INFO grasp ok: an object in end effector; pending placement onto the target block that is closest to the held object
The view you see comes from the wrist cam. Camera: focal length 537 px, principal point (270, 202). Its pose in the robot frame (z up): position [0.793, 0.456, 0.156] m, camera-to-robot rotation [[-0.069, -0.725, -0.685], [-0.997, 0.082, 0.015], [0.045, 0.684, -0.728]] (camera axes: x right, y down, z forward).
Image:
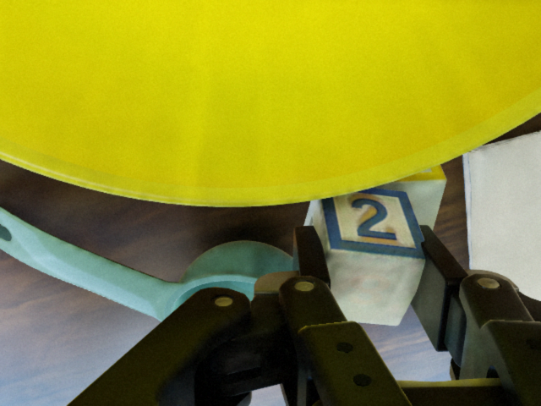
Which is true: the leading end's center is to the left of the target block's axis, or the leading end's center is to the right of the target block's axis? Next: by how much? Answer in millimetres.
14.8 mm left

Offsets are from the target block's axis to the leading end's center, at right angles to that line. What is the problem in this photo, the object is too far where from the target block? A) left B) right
A

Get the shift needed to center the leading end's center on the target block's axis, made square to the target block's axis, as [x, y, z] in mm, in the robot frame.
[-1.9, -15.7, 0.0]

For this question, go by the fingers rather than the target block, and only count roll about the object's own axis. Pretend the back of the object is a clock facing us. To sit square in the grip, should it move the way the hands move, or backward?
It should move backward, 9°.

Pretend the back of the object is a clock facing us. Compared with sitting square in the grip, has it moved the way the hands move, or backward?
It has moved the way the hands move, 9°.

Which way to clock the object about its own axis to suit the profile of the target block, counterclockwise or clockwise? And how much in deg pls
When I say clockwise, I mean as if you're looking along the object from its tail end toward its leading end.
11° counterclockwise

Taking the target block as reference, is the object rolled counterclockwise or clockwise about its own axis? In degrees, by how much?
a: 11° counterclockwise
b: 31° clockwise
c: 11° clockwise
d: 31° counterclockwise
c

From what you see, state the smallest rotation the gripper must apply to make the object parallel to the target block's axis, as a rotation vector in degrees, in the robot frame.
[0, -3, 0]

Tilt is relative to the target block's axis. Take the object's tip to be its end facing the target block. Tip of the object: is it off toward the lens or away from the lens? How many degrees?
Away from the lens, 3°

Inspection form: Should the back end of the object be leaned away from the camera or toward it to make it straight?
The back end should be leaned 3° away from the camera.

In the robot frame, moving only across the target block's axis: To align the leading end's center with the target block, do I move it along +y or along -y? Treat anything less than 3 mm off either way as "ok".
-y

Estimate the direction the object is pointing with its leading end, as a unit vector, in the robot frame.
[-0.05, -0.01, -1.00]

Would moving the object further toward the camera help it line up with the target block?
No
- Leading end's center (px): (349, 219)
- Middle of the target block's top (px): (395, 215)
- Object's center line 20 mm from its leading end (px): (359, 264)
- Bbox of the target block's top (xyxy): [347, 179, 448, 246]
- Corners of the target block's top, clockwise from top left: (355, 183), (448, 179), (431, 242), (347, 246)
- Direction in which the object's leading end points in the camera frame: [-0.03, -0.65, 0.76]
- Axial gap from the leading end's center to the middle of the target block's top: 2.4 mm
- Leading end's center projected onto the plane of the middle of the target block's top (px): (348, 214)
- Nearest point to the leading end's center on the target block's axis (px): (396, 220)
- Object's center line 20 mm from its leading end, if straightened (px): (360, 266)
